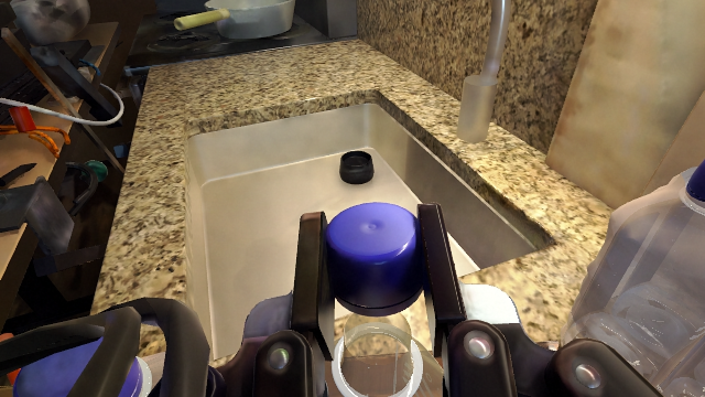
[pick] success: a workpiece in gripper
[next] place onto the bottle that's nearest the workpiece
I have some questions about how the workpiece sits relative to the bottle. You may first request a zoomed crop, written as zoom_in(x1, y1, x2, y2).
zoom_in(230, 147, 480, 397)
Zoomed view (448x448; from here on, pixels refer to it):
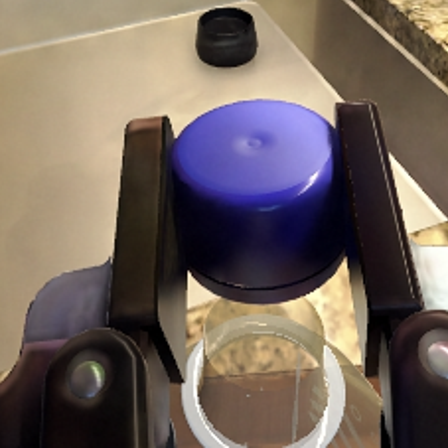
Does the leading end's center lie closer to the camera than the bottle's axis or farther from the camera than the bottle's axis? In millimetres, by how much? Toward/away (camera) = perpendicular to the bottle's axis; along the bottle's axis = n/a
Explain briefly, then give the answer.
Leading end at x=263, y=240, bottle at x=263, y=332
Gap along the axis ≈ 19.1 mm
Pushed straight on, it lands at x=263, y=306
Its miss has a component of 25.9 px farther from the camera
Scale that way ≈ 4.55 px/mm
Offset = 25.9 / 4.55 = 5.7 mm
Final answer: 5.7 mm farther
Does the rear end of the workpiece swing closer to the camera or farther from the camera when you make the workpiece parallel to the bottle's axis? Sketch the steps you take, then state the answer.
Leading end at x=263, y=240
20 mm back along its center line: x=255, y=151
If it were straight, that would be at x=264, y=156
The difference has a component of 5.2 px farther from the camera
At about 4.19 px/mm, that's 5.2 / 4.19 = 1.2 mm
Its rear end leans asin(1.2 / 20) = 3° that way, so its leading end points closer to the camera
Final answer: closer
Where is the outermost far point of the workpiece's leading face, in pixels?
x=264, y=185
